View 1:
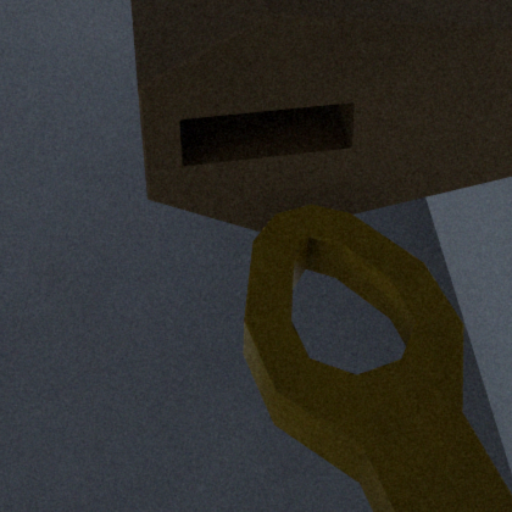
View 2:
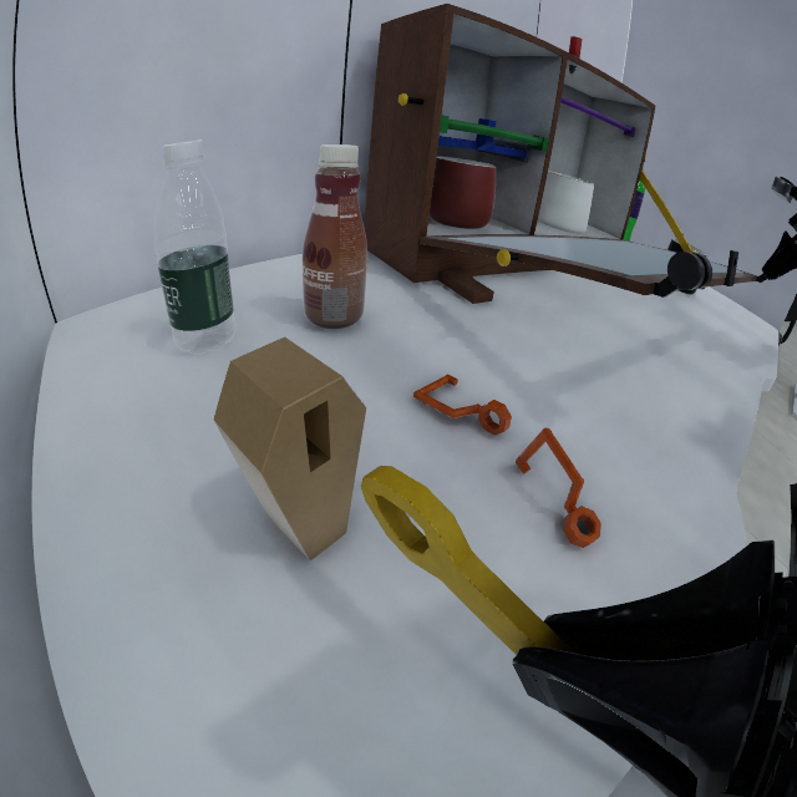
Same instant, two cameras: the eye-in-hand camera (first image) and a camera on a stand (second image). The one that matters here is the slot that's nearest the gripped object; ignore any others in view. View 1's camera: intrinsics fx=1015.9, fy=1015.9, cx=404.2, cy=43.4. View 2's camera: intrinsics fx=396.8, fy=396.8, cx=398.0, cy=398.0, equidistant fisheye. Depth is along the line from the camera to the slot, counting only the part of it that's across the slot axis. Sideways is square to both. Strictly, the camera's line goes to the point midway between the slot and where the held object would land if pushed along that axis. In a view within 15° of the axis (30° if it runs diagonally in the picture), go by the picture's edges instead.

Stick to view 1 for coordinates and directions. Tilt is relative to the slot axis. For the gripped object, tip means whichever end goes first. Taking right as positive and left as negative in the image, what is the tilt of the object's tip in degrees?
-12°
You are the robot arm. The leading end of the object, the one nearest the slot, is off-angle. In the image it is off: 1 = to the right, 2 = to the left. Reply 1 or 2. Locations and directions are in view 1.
2
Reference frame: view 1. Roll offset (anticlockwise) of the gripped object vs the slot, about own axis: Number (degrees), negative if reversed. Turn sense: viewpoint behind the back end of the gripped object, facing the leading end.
-1
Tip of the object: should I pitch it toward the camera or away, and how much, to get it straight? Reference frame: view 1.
Away, 5°
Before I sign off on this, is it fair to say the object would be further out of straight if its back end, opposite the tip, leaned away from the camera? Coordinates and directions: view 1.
Yes
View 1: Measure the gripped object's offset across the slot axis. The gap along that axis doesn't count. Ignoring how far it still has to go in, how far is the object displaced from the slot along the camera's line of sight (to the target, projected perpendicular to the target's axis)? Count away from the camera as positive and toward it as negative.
-1.8 mm
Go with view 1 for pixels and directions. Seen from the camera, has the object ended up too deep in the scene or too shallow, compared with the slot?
Too shallow
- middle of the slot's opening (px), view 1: [269, 134]
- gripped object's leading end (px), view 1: [292, 225]
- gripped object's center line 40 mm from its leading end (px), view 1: [407, 440]
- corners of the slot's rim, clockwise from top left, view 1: [179, 119], [354, 102], [352, 147], [182, 166]
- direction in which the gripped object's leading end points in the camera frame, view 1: [-0.45, -0.57, 0.69]
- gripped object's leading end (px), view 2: [370, 475]
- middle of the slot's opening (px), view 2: [318, 438]
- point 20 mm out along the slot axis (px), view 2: [356, 470]
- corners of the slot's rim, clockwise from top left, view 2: [303, 413], [327, 400], [330, 459], [310, 472]
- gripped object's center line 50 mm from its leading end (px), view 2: [476, 586]
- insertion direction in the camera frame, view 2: [-0.74, -0.48, 0.48]
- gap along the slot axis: 25.0 mm
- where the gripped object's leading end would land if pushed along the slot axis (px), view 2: [322, 435]
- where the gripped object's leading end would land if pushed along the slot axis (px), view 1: [268, 126]
